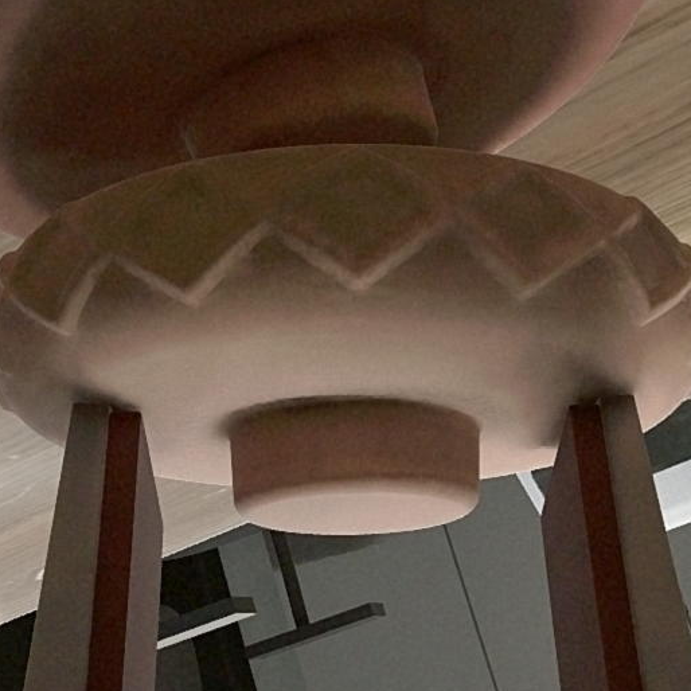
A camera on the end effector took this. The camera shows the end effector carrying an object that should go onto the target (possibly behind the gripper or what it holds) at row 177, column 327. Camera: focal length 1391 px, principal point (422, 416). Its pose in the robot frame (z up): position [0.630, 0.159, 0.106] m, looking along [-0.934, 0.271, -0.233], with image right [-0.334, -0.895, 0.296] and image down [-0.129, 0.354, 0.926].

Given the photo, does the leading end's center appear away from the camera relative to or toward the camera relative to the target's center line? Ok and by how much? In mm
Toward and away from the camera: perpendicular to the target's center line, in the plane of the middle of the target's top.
away, 6.9 mm

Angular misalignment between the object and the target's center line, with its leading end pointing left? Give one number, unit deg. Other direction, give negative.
-15

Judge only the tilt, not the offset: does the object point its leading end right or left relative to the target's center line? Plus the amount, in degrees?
right, 15°

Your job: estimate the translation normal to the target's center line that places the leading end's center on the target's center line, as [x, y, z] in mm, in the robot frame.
[6.4, -2.8, 0.0]

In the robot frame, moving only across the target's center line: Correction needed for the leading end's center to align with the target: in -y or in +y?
-y

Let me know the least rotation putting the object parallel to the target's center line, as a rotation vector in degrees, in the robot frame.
[14, -6, 0]

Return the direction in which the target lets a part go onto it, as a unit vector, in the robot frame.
[0.00, 0.00, -1.00]

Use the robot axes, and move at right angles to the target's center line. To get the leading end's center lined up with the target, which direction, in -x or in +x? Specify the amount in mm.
+x, 6.4 mm

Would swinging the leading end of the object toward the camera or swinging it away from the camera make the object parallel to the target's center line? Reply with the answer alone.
toward

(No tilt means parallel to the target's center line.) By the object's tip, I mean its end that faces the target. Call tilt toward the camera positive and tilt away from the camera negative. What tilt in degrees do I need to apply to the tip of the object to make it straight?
+2°
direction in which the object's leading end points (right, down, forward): [-0.04, -0.97, 0.26]
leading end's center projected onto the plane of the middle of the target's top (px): (327, 203)
